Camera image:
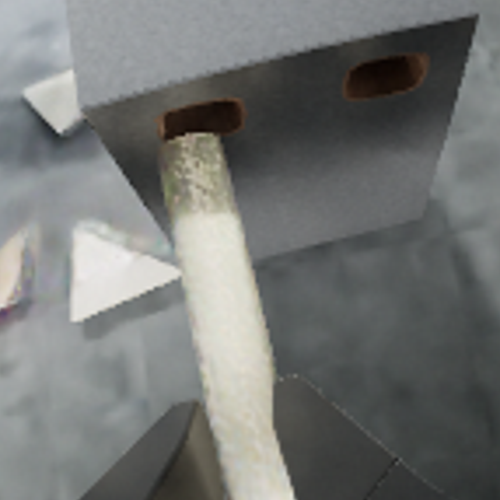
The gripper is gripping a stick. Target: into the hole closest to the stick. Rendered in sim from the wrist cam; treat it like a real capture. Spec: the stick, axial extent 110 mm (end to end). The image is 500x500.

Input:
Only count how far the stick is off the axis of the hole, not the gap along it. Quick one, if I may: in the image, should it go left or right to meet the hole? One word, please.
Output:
right
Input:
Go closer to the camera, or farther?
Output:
Closer.
